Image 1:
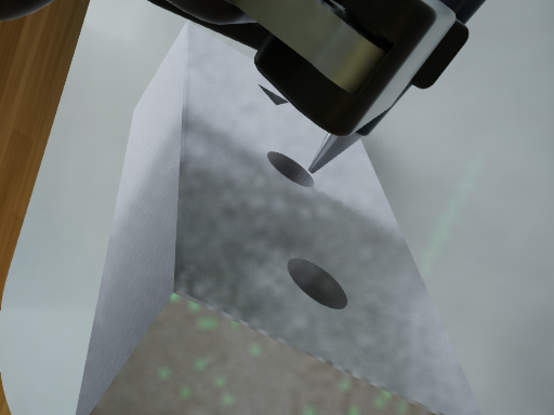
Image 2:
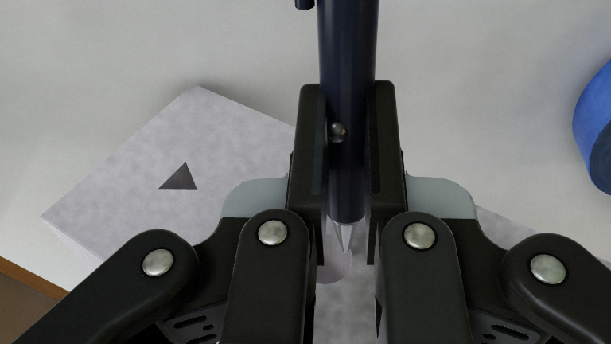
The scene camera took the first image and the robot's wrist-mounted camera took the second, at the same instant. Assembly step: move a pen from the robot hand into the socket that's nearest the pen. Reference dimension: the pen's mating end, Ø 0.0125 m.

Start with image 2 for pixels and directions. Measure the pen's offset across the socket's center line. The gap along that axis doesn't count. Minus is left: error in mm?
7 mm
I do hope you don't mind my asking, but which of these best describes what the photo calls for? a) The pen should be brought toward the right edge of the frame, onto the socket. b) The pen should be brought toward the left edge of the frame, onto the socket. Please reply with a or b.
b
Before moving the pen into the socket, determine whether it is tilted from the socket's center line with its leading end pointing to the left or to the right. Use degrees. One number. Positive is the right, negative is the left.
0
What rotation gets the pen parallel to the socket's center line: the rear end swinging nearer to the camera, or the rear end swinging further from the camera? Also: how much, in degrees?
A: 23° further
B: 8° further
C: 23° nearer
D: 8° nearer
D
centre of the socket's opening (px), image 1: [291, 169]
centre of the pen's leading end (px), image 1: [310, 172]
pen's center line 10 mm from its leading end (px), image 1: [330, 148]
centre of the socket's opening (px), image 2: [324, 258]
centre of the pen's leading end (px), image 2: [345, 251]
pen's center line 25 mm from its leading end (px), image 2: [346, 197]
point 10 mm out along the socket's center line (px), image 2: [323, 242]
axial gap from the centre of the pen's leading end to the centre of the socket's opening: 4 mm
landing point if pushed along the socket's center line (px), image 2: [345, 257]
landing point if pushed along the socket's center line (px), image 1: [302, 182]
